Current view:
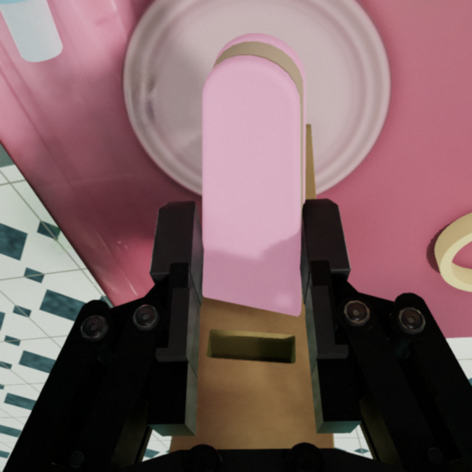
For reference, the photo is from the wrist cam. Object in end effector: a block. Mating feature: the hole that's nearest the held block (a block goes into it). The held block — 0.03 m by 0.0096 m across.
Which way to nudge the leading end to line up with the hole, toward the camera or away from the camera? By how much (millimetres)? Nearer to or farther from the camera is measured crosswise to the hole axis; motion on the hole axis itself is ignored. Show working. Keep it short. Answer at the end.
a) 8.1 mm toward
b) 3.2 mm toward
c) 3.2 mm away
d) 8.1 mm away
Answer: Leading end at [253, 294], hole at [251, 345]
Gap along the axis ≈ 35.9 mm
Pushed straight in, it lands at [250, 353]
Its miss has a component of 7.8 px toward the camera
Scale that way ≈ 2.44 px/mm
Offset = 7.8 / 2.44 = 3.2 mm
So: c

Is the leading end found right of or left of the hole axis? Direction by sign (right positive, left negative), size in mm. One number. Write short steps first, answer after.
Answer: Leading end at [253, 294], hole at [251, 345]
Gap along the axis ≈ 35.9 mm
Pushed straight in, it lands at [250, 353]
Its miss has a component of 0.5 px left
Scale that way ≈ 2.72 px/mm
Offset = 0.5 / 2.72 = 0.2 mm
So: -0.2

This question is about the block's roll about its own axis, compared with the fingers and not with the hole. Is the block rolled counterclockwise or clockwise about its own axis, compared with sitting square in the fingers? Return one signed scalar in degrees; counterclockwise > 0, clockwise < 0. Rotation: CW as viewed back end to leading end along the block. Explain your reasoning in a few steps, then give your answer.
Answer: Across its leading end, its midline runs from [206, 284] to [301, 304]
Square in the fingers, that would run from [204, 294] to [302, 293]
So it's rolled about 14° clockwise
So: -14

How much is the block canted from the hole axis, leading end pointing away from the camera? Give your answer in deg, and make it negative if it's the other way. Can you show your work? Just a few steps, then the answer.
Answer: If it were straight, the block would be seen about 37° from end-on
It's seen about 29° from end-on
Its back end leans 37 - 29 = 8° toward the camera, so its leading end points away from the camera
So: +8

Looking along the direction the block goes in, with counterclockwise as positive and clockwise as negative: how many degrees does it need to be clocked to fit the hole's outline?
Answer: 9°

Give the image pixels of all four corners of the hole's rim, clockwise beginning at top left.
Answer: [210, 328], [295, 334], [295, 363], [206, 357]

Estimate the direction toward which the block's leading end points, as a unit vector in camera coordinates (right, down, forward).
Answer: [0.02, 0.59, 0.81]

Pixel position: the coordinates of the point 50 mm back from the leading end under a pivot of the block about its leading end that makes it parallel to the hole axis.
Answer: [259, 159]

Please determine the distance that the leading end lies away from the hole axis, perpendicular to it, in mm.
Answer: 3.2 mm
